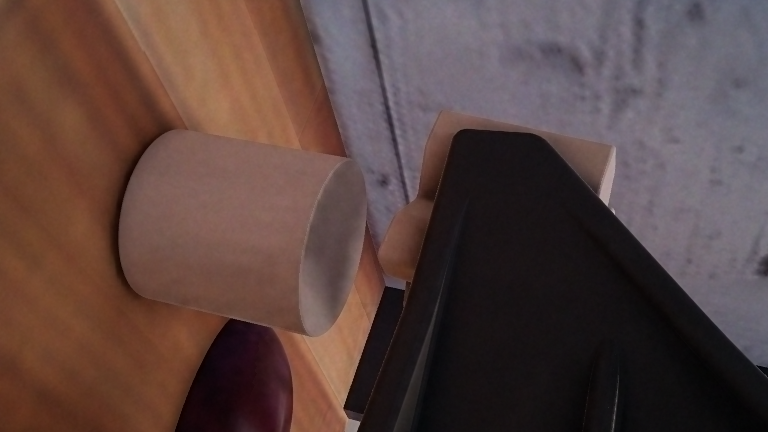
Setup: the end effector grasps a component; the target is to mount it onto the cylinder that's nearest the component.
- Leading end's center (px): (425, 219)
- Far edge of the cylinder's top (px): (362, 251)
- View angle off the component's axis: 71°
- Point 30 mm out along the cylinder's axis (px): (528, 287)
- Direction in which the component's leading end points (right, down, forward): [-0.90, -0.24, 0.37]
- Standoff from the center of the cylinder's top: 13.3 mm
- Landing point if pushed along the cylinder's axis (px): (341, 203)
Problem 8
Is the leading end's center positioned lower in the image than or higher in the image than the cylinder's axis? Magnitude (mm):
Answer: 6.9 mm higher
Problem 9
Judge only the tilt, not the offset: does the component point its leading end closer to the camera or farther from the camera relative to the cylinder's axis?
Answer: Farther
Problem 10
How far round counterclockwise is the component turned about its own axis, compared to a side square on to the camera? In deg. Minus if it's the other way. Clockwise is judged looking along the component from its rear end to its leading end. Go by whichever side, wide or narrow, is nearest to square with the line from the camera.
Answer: -24
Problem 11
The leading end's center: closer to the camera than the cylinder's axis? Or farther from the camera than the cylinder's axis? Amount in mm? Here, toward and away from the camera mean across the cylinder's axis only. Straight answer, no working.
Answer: 2.0 mm closer
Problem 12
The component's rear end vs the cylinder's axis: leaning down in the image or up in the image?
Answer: Down
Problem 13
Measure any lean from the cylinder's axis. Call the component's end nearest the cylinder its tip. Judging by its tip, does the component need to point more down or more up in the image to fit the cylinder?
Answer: down
